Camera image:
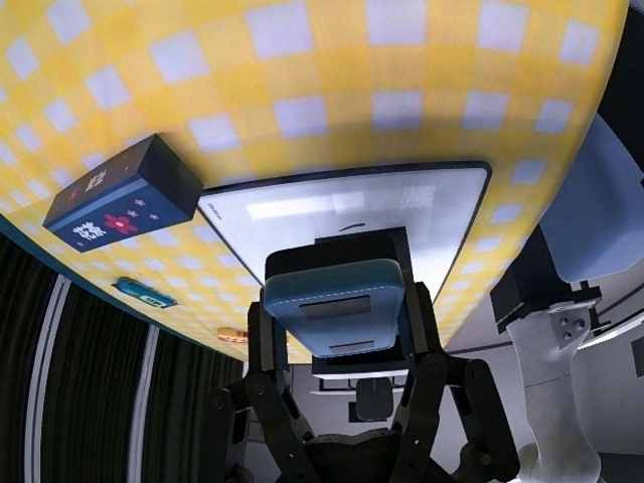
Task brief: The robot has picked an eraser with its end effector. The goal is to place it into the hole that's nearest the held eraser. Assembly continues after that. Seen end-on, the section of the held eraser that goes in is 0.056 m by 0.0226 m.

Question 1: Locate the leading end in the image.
(353, 339)
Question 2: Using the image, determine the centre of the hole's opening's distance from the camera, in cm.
21.4 cm
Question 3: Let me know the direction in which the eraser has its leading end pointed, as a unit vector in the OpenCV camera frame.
[0.18, 0.54, 0.82]
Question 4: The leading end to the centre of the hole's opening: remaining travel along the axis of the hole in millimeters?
Hard to tell when looking along the axis: roughly 0 to 19 mm. A side view would settle it.
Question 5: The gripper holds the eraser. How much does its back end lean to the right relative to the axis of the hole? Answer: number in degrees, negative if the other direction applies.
5
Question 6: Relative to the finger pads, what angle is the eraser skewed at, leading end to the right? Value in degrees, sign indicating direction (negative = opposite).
4
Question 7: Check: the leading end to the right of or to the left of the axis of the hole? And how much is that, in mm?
left, 8 mm
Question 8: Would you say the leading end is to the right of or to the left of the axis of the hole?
left
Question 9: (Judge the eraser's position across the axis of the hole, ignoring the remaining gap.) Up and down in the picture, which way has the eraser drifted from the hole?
Up
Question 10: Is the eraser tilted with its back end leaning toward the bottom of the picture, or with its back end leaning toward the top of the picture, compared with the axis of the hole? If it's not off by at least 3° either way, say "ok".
ok
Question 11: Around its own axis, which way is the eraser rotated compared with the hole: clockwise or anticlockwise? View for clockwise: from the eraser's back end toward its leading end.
anticlockwise
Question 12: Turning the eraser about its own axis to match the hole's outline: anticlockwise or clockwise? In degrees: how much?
clockwise, 5°
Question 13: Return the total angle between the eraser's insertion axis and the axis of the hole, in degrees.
5°
